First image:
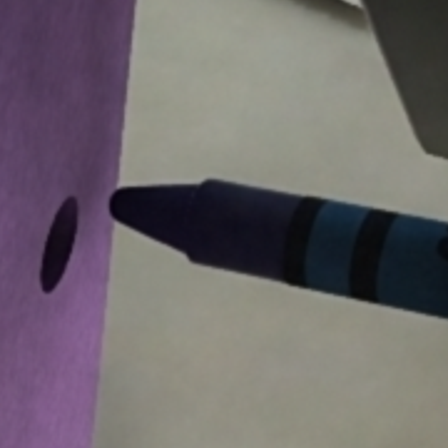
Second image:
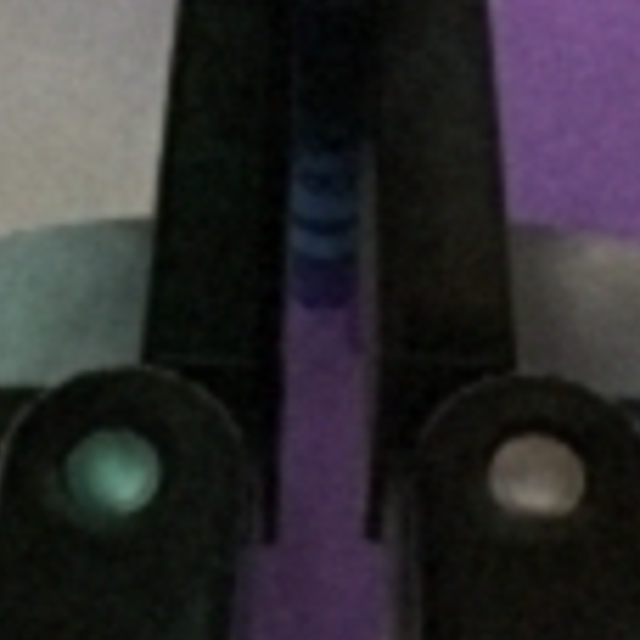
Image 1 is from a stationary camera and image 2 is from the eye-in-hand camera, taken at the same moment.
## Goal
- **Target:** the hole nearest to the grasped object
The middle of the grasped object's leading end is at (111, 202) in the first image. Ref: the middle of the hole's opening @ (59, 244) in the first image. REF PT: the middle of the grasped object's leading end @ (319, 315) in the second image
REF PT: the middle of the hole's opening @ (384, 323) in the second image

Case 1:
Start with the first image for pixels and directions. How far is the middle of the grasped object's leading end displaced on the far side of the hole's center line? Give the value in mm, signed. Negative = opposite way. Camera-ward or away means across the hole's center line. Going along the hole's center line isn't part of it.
3.7

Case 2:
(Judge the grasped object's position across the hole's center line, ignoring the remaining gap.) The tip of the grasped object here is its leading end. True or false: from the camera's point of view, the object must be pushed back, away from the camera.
False

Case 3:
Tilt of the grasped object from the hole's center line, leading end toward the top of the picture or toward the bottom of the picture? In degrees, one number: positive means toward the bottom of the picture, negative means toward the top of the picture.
3

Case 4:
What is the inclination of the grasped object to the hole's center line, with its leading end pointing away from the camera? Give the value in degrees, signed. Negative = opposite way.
10

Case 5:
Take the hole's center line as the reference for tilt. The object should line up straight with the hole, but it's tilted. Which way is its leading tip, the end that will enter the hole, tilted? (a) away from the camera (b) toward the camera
a

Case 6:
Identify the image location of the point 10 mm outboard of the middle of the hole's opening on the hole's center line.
(164, 274)

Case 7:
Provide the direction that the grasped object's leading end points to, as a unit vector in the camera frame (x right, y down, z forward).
[-0.88, -0.24, 0.41]

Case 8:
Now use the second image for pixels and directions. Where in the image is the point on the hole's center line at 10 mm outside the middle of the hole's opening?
(382, 263)

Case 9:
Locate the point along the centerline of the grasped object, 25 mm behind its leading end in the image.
(325, 189)

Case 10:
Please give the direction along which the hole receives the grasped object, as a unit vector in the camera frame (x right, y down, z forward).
[0.08, 0.65, 0.76]

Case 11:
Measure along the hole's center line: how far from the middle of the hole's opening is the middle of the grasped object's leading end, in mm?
2.6 mm

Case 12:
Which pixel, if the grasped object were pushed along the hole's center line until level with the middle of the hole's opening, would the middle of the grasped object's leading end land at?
(321, 330)

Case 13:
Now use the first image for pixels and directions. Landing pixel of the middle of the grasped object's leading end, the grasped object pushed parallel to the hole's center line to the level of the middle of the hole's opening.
(84, 195)

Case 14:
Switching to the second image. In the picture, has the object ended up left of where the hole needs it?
Yes

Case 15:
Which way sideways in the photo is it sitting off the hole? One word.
left
